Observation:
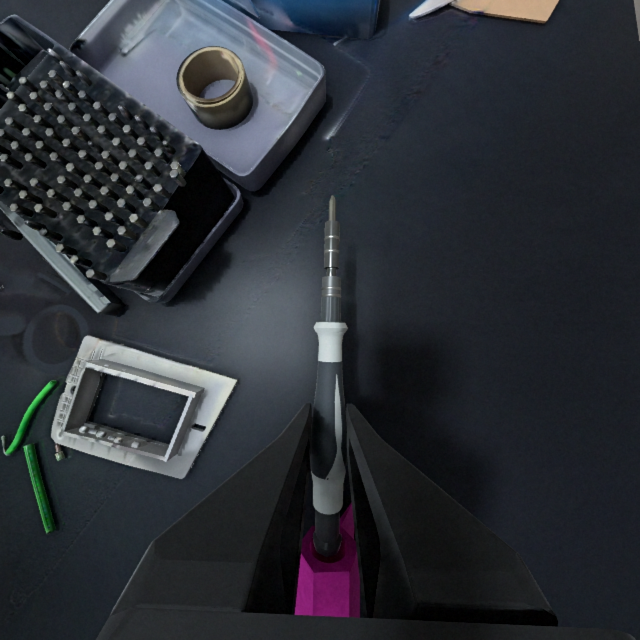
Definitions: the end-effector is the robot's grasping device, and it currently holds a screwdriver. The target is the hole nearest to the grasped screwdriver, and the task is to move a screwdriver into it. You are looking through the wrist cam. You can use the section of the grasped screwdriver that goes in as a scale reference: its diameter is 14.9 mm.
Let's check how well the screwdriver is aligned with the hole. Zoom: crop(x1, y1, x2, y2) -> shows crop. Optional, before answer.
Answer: crop(240, 420, 450, 630)
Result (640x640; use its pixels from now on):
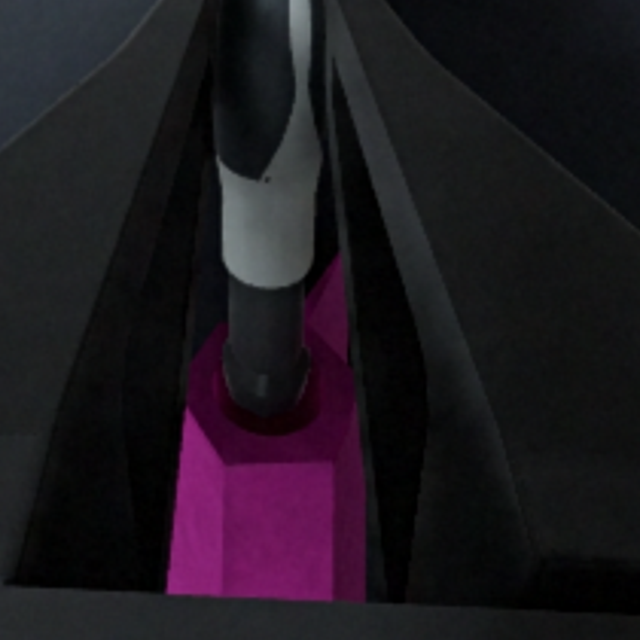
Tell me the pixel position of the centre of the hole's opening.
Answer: [269, 384]
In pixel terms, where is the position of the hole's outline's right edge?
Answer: [326, 387]
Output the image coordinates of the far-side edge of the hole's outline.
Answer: [270, 339]
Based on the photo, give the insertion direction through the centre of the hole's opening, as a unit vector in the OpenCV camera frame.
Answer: [-0.02, 0.99, -0.10]
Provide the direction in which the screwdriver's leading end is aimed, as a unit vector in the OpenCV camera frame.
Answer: [-0.02, 1.00, -0.03]
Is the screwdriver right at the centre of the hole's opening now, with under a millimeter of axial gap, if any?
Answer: Yes
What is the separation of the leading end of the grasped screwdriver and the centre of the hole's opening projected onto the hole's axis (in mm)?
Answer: 0.6
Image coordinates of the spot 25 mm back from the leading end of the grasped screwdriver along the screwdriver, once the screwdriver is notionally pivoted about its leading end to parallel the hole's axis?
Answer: [268, 201]
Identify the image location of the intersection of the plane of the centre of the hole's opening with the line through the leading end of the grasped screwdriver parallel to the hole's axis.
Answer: [265, 382]
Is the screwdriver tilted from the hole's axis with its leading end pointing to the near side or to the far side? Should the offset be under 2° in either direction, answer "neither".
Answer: Far side
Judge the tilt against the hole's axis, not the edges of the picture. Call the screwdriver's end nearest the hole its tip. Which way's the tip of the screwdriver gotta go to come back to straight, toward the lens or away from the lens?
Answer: Toward
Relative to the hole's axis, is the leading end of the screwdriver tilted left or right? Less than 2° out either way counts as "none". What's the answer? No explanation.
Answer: none
